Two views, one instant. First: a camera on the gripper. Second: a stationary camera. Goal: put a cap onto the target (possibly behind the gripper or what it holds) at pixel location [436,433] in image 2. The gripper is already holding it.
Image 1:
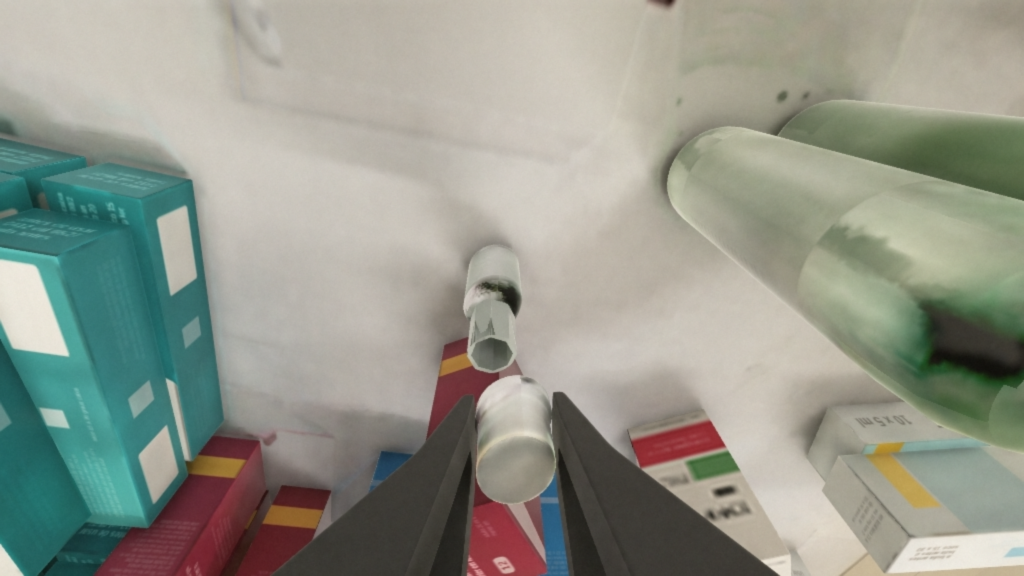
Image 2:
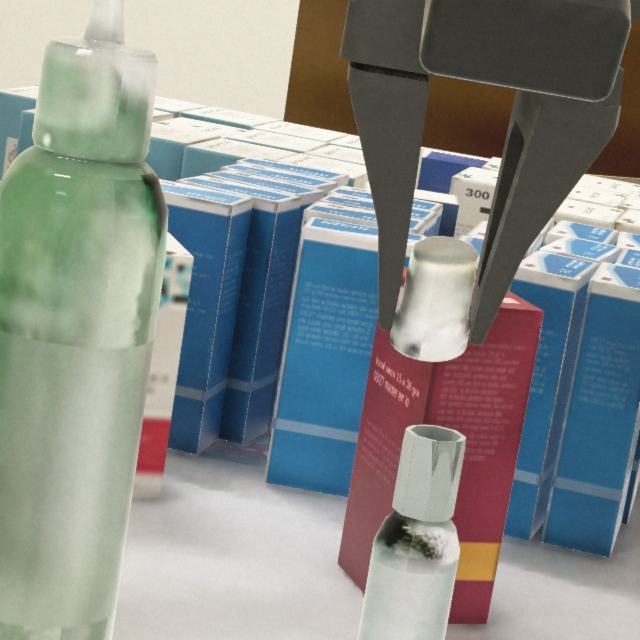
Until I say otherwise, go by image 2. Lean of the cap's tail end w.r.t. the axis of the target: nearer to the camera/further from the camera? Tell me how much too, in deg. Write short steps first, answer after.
If it were straight, the cap would be seen about 77° from end-on
It's seen about 60° from end-on
Its tail end leans 77 - 60 = 17° nearer to the camera, so its leading end points further from the camera
Final answer: Nearer, 17°

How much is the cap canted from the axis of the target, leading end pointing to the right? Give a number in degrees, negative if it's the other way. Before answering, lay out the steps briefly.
Leading end at x=428, y=343
20 mm back along its center line: x=440, y=281
If it were straight, that would be at x=439, y=273
The difference has a component of 1.5 px to the right
At about 3.65 px/mm, that's 1.5 / 3.65 = 0.4 mm
Its tail end leans asin(0.4 / 20) = 1° that way, so its leading end points to the left
Final answer: -1

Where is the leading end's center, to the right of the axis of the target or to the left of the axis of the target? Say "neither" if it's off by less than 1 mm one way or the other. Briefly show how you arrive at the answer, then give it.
Leading end at x=428, y=343, target at x=436, y=433
Gap along the axis ≈ 25.3 mm
Pushed straight on, it lands at x=413, y=429
Its miss has a component of 23.2 px to the left
Scale that way ≈ 3.57 px/mm
Offset = 23.2 / 3.57 = 6.5 mm
Final answer: Left

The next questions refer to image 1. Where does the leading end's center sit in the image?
x=512, y=407

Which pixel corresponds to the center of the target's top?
x=491, y=354

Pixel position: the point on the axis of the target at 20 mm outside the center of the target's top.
x=490, y=395

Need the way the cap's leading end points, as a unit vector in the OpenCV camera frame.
[-0.02, -0.19, 0.98]

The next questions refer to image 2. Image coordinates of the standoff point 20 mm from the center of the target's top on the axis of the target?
x=448, y=365

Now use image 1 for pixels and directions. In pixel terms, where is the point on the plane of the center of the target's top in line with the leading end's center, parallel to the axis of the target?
x=510, y=354

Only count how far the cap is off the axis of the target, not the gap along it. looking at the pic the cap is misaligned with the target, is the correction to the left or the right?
to the left

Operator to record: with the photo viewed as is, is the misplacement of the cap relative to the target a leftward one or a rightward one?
Rightward

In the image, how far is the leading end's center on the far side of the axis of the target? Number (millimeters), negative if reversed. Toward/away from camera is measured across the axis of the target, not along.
0.0
